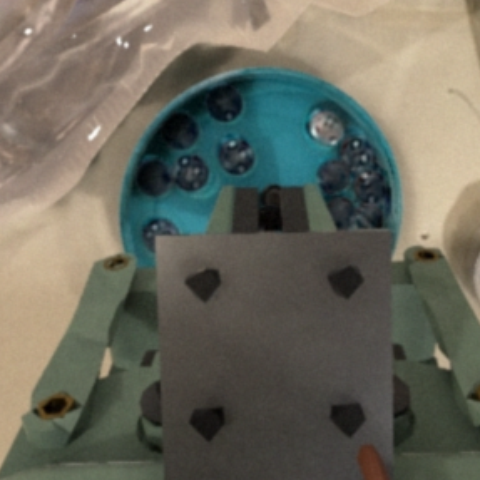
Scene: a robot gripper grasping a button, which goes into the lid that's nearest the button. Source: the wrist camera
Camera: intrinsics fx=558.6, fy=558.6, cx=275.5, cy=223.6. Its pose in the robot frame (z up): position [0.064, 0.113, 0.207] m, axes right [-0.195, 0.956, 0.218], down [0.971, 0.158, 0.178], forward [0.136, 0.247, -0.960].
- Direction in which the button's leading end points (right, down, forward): [-0.03, -0.54, 0.84]
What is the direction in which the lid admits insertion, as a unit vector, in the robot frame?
[0.00, 0.00, -1.00]
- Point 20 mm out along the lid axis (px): [282, 226]
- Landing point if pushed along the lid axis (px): [266, 217]
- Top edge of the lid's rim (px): [269, 72]
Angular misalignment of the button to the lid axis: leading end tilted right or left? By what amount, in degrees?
Unclear from this view: probably between 2° left and 37° right. A closer look or another angle would help.
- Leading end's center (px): [270, 220]
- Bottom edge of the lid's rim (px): [269, 348]
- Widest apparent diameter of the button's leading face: 38 px
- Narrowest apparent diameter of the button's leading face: 32 px
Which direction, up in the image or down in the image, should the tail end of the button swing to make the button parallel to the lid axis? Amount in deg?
Hard to tell from this view: probably between 54° up and 15° up. I'd look again from closer, or from another side.
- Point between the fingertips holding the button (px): [270, 218]
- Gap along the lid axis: 6 mm
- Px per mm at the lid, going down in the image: 2.8
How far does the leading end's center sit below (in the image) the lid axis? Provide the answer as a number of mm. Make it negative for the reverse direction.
0
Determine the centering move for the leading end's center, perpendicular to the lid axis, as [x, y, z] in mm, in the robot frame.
[-0.5, 0.8, 0.0]
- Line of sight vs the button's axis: 32°
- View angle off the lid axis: 15°
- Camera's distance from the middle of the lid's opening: 19.8 cm
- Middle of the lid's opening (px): [269, 216]
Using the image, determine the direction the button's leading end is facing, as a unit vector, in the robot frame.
[-0.41, 0.10, -0.91]
